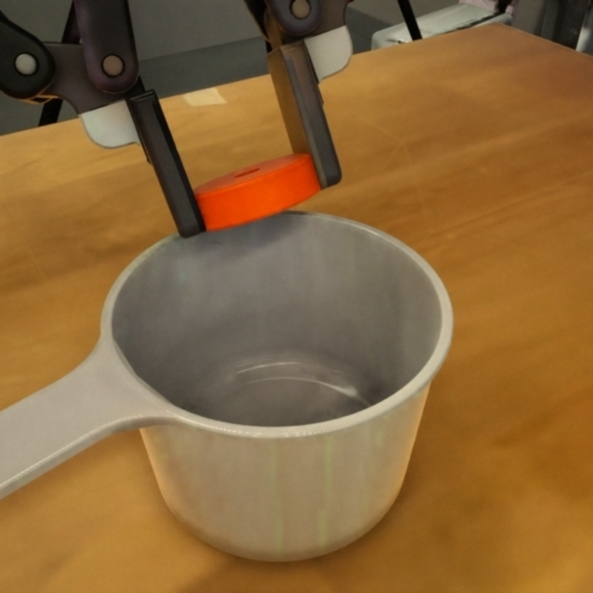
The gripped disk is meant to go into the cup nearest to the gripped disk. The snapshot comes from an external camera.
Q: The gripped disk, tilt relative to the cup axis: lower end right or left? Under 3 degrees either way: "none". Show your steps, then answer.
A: Lower end at (259, 207)
10 mm back along its center line: (247, 173)
If it were straight, that would be at (258, 175)
The difference has a component of 10.7 px left
At about 3.72 px/mm, that's 10.7 / 3.72 = 2.9 mm
Its top leans asin(2.9 / 10) = 17° that way, so its lower end points right
Answer: Right
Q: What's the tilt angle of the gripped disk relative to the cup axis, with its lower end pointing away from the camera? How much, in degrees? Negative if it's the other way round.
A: -22
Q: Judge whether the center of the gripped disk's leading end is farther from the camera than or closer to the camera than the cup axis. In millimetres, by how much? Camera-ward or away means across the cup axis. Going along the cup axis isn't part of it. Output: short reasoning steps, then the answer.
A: Lower end at (259, 207), cup at (277, 300)
Gap along the axis ≈ 8.9 mm
Pushed straight in, it lands at (260, 234)
Its miss has a component of 65.9 px farther from the camera
Scale that way ≈ 2.21 px/mm
Offset = 65.9 / 2.21 = 29.8 mm
Answer: 29.8 mm farther
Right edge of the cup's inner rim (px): (438, 295)
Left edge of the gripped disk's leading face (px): (196, 228)
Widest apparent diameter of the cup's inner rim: 330 px
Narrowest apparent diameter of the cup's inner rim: 210 px
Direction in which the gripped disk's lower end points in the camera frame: [0.31, 0.91, 0.29]
